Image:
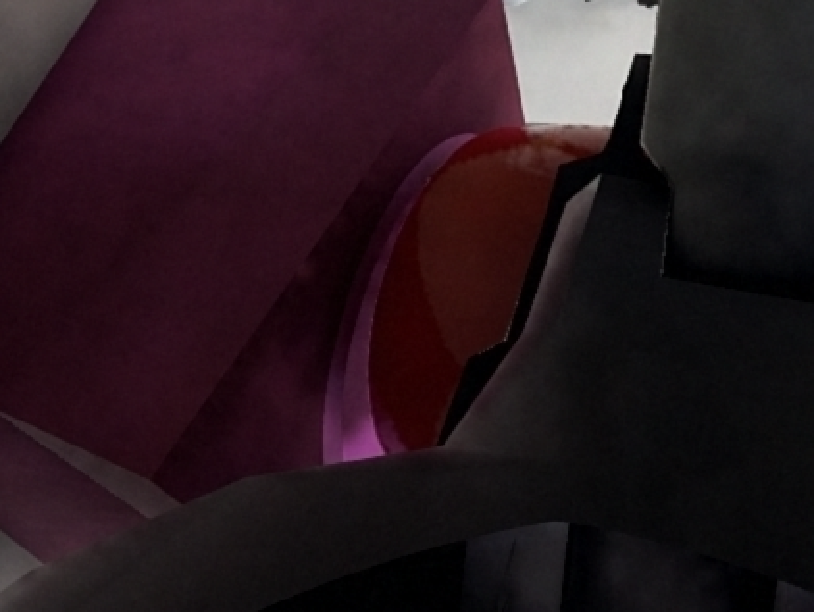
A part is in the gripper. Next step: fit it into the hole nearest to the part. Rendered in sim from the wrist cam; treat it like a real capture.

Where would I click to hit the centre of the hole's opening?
x=447, y=331
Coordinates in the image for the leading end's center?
x=479, y=301
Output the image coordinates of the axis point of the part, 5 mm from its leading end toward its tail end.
x=498, y=307
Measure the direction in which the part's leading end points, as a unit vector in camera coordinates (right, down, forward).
[-0.84, -0.14, 0.52]
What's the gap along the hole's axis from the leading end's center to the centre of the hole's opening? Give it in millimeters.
9.1 mm
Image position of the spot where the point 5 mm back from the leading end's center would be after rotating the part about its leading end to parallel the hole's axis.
x=500, y=306
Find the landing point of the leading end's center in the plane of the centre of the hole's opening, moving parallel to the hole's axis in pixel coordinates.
x=443, y=293
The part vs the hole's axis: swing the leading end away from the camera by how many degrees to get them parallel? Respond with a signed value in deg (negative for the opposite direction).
-8
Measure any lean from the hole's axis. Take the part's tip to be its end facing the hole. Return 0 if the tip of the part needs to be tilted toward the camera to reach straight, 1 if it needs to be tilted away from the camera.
0
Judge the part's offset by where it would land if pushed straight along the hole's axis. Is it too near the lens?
Yes
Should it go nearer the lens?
No
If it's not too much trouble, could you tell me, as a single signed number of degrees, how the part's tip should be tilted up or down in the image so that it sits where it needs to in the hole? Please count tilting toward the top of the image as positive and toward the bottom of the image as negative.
-2°
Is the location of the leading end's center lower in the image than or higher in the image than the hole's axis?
Higher
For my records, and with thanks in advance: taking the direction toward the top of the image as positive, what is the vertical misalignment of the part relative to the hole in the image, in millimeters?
+8.2 mm
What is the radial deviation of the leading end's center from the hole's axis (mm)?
11.1 mm
